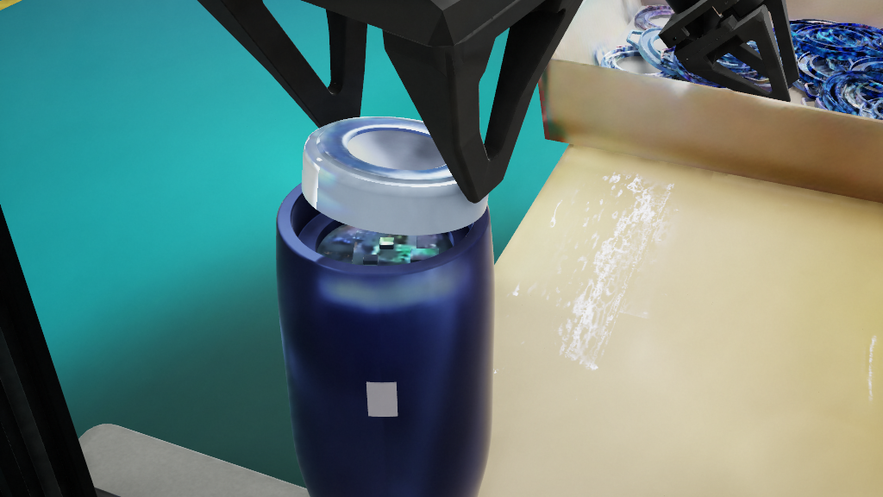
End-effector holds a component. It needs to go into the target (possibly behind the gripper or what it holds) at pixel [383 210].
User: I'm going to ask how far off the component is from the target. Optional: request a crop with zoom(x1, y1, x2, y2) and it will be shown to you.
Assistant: zoom(200, 10, 590, 400)
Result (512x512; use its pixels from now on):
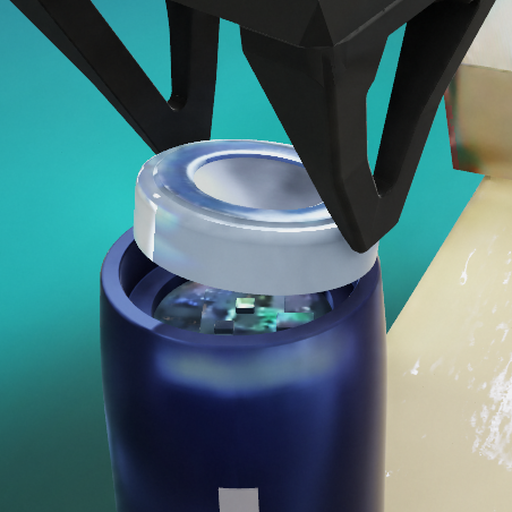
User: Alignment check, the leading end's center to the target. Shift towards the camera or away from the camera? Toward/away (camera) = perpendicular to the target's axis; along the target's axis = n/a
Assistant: away
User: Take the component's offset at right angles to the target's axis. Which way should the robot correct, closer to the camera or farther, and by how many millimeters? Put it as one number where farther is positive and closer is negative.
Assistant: +8 mm
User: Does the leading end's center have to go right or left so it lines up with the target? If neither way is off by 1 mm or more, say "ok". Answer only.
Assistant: left
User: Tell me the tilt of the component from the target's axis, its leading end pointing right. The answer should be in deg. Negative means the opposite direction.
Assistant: -7
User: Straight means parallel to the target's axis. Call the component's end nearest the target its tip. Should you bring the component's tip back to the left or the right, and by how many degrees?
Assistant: The right, 7°
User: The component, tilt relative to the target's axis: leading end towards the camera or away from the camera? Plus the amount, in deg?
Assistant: towards, 7 degrees
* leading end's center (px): (256, 237)
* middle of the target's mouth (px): (241, 263)
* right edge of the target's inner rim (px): (361, 258)
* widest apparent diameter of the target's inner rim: 242 px
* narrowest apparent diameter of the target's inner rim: 132 px
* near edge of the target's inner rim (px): (243, 335)
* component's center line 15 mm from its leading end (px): (262, 181)
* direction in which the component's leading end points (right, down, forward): [-0.12, 0.87, 0.47]
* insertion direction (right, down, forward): [0.00, 0.81, 0.58]
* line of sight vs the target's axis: 57 degrees
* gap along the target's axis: 13 mm
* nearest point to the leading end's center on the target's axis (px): (239, 221)
